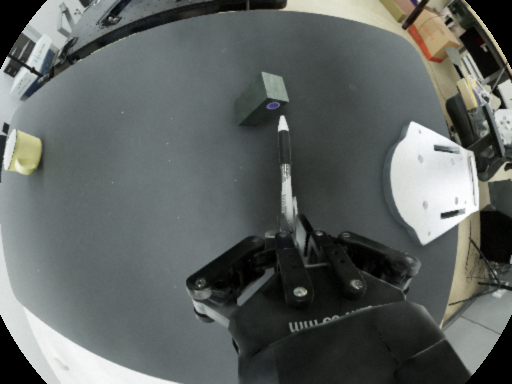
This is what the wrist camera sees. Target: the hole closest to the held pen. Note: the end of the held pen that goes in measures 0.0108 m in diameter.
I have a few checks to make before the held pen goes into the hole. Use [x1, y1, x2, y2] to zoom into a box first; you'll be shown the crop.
[240, 60, 340, 160]
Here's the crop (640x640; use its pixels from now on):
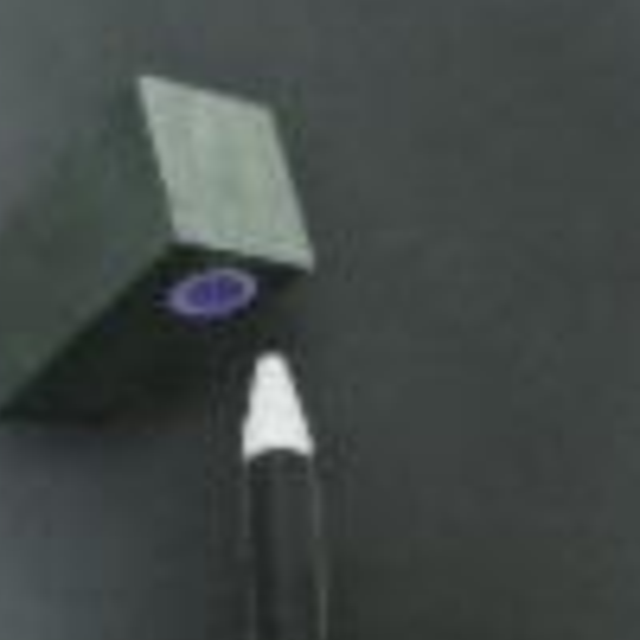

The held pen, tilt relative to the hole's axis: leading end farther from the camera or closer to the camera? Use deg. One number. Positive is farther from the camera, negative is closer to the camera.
8

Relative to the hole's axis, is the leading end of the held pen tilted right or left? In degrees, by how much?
right, 8°

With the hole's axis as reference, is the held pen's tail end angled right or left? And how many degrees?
left, 8°
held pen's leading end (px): [270, 361]
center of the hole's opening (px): [212, 293]
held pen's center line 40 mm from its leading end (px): [286, 589]
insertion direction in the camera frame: [-0.17, -0.98, 0.07]
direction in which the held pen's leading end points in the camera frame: [-0.01, -0.98, 0.17]
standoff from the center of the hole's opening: 14 mm
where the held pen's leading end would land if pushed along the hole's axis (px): [251, 285]
